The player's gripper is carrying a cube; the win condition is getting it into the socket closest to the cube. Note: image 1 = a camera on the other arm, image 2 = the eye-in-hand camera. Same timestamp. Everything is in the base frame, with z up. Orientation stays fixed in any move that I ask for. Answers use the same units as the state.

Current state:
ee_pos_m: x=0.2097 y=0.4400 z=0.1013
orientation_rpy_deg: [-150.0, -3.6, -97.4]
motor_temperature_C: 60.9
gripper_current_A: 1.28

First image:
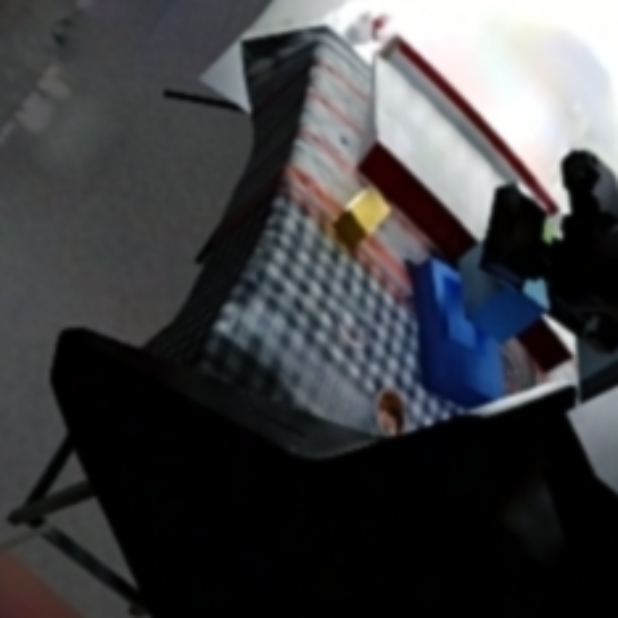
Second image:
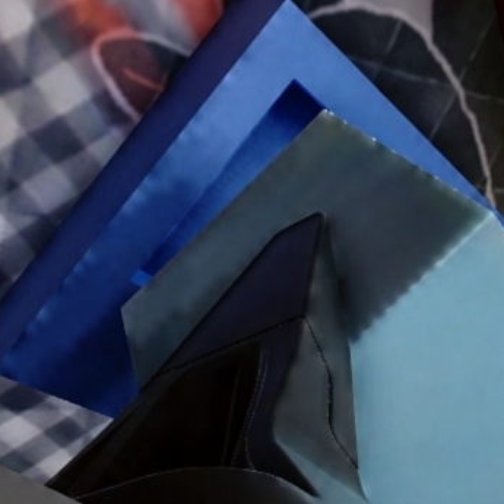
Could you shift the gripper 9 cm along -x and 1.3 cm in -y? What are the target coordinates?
x=0.1197 y=0.4270 z=0.1013
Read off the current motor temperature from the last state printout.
60.9 C
